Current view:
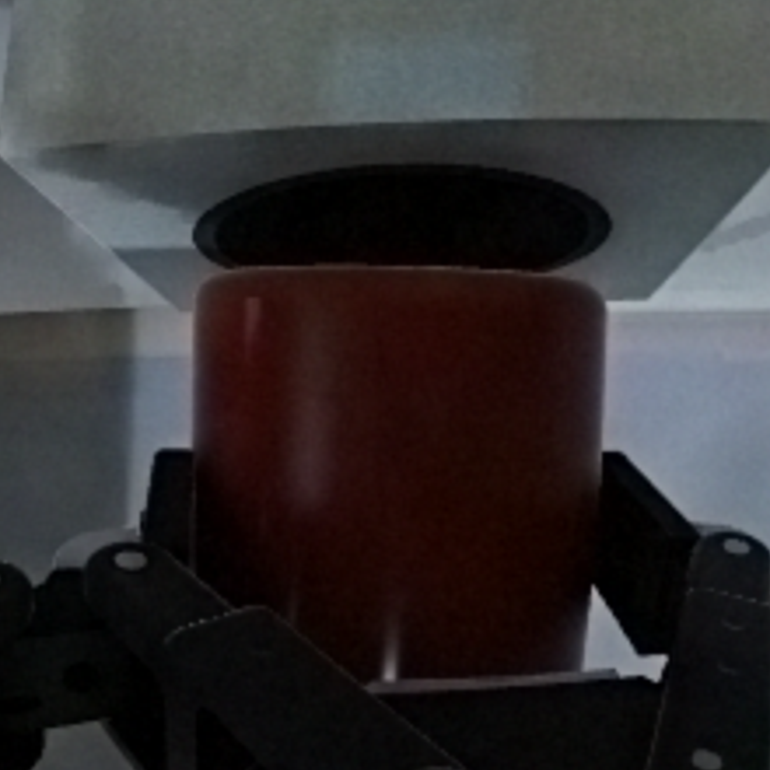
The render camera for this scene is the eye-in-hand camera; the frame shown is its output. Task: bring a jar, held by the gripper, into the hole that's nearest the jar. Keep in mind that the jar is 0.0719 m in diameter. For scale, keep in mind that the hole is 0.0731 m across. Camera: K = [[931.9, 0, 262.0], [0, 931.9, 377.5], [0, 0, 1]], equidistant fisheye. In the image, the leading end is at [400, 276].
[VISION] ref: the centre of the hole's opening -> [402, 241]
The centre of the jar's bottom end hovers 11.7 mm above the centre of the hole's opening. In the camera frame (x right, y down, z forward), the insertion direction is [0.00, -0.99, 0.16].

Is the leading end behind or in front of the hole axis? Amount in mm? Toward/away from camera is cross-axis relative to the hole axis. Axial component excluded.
Hard to tell from this view: probably between 22 mm in front and 12 mm in front. I'd look again from closer, or from another side.
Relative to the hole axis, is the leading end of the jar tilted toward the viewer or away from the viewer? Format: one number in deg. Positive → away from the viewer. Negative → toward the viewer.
-12
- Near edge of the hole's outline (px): [400, 173]
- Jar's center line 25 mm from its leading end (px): [397, 419]
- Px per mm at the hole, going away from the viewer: 1.5
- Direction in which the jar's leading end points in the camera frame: [0.02, -1.00, -0.06]
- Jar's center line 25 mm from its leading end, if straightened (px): [404, 419]
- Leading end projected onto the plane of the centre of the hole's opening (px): [398, 212]
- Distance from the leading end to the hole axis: 17 mm
